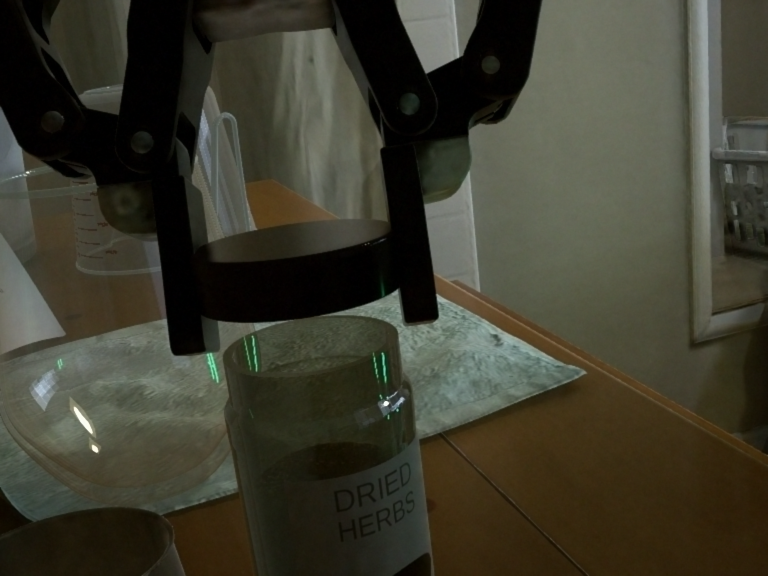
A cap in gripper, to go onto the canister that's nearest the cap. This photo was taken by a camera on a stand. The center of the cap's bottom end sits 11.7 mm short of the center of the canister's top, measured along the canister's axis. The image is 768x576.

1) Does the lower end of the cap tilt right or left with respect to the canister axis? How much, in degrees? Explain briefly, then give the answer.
Lower end at (301, 293)
10 mm back along its center line: (294, 248)
If it were straight, that would be at (294, 248)
The difference has a component of 0.1 px left
At about 4.75 px/mm, that's 0.1 / 4.75 = 0.0 mm
Its back end leans asin(0.0 / 10) = 0° that way
Answer: 0 deg

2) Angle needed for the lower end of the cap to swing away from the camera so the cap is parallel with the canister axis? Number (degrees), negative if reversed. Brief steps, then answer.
If it were straight, the cap would be seen about 74° from end-on
It's seen about 77° from end-on
Its back end leans 77 - 74 = 3° farther from the camera, so its lower end points closer to the camera
Answer: 3

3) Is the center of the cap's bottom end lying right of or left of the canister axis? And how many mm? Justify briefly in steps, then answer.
Lower end at (301, 293), canister at (310, 343)
Gap along the axis ≈ 11.7 mm
Pushed straight on, it lands at (308, 344)
Its miss has a component of 2.2 px left
Scale that way ≈ 4.61 px/mm
Offset = 2.2 / 4.61 = 0.5 mm
Answer: left, 0.5 mm

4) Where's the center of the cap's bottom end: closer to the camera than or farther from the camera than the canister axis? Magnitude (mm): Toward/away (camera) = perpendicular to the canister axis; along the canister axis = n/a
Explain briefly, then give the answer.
Lower end at (301, 293), canister at (310, 343)
Gap along the axis ≈ 11.7 mm
Pushed straight on, it lands at (308, 344)
Its miss has a component of 0.8 px closer to the camera
Scale that way ≈ 1.48 px/mm
Offset = 0.8 / 1.48 = 0.5 mm
Answer: closer, 0.5 mm

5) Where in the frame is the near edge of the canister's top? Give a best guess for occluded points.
(315, 374)

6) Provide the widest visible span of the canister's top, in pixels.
176 px

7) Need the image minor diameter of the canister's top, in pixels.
56 px

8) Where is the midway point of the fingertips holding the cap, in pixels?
(309, 345)

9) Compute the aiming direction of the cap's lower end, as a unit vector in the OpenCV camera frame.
[0.12, 0.97, 0.23]

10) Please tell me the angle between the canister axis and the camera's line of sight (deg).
71 deg
